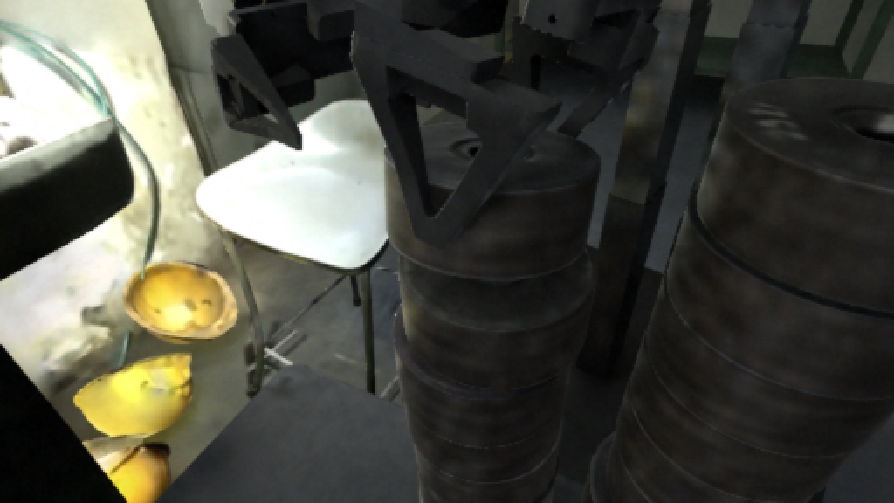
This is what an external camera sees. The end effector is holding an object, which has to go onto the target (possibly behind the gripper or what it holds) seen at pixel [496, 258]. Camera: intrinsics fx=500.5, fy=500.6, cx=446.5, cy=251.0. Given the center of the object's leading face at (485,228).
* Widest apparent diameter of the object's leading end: 200 px
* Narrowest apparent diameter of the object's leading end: 91 px
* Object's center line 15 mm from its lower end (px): (487,200)
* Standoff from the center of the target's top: 11 mm
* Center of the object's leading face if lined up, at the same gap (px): (497,240)
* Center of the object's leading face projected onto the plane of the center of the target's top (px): (485,246)
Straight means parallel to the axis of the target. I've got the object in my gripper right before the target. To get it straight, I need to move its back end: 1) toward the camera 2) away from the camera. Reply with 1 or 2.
1
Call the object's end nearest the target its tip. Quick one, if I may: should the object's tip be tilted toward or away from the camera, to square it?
Away
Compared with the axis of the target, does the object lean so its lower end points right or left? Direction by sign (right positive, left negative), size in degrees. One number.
-3
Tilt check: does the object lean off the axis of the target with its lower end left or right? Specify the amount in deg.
Left, 3 degrees
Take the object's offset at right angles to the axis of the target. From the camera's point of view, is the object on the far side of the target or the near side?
The far side
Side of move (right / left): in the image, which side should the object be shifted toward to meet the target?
Right
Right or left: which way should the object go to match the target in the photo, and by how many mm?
Right, 6 mm
